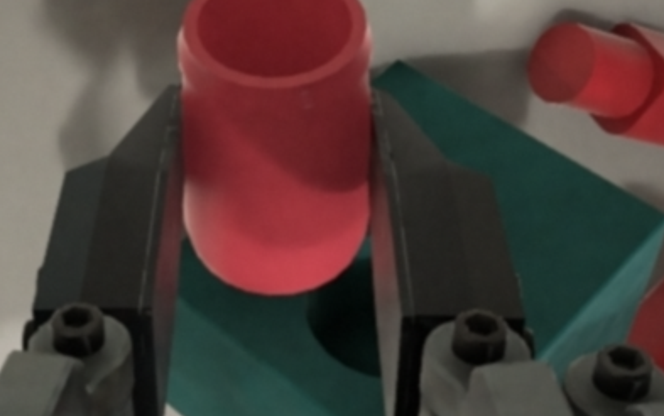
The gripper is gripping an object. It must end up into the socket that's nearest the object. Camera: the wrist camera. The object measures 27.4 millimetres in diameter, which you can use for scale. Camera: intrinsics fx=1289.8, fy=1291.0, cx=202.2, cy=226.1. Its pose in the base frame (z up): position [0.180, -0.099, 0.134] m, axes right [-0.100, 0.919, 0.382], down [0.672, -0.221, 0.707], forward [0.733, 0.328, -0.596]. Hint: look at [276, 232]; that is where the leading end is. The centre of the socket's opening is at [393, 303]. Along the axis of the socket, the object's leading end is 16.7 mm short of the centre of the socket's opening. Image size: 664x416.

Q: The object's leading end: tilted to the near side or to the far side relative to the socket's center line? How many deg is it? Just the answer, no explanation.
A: Near side, 1 degree
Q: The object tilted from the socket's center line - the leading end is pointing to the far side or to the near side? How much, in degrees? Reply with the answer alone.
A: Near side, 1 degree
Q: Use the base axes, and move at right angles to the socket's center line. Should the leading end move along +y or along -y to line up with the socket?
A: +y
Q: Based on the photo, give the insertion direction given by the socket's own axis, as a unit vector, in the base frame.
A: [0.99, 0.16, 0.00]
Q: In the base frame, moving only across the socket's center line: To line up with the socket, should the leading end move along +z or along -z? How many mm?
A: +z, 9 mm
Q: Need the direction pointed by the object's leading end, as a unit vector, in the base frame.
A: [0.99, 0.16, 0.01]
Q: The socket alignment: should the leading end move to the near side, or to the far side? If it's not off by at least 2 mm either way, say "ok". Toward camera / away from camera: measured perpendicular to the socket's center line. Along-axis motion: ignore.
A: ok
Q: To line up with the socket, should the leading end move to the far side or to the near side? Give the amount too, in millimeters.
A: 0 mm
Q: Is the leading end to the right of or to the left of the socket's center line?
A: Left
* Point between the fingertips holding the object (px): [276, 102]
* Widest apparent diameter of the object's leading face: 170 px
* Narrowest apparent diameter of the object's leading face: 131 px
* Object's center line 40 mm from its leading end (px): [274, 35]
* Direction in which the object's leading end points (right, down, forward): [0.05, 0.64, 0.77]
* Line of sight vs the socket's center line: 36 degrees
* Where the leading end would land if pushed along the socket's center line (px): [277, 295]
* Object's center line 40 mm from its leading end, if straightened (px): [274, 37]
